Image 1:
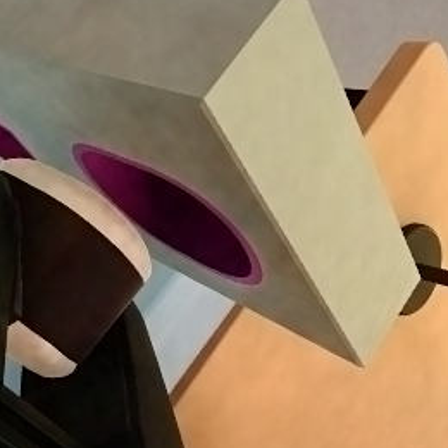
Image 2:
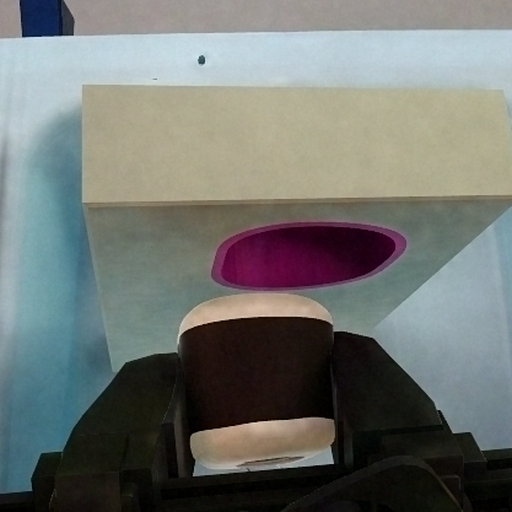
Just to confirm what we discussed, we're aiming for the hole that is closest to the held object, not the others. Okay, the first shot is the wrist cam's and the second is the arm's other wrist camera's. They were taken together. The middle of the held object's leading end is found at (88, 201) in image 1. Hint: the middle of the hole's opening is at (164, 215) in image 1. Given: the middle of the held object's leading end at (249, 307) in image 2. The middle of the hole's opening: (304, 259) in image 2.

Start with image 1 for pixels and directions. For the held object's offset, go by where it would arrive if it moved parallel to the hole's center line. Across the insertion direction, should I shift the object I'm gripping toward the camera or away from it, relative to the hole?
I should shift it away from the camera.

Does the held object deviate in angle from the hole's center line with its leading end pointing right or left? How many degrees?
left, 0.5°

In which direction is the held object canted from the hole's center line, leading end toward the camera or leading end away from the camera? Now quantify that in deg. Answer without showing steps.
toward, 0.4°

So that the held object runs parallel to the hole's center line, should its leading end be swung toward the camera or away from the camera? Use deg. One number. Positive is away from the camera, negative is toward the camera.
0.4
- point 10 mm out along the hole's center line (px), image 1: (136, 252)
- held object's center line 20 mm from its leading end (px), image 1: (27, 278)
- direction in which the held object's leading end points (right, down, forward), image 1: [0.61, -0.76, 0.23]
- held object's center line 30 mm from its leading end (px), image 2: (260, 445)
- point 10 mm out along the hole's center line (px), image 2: (309, 303)
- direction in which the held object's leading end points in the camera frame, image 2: [-0.11, -0.93, 0.34]
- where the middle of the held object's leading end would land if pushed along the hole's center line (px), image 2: (246, 272)
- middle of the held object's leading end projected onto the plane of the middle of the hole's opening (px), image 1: (112, 170)

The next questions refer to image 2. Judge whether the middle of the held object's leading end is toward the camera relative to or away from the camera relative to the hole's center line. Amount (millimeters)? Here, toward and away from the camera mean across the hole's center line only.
away, 6 mm
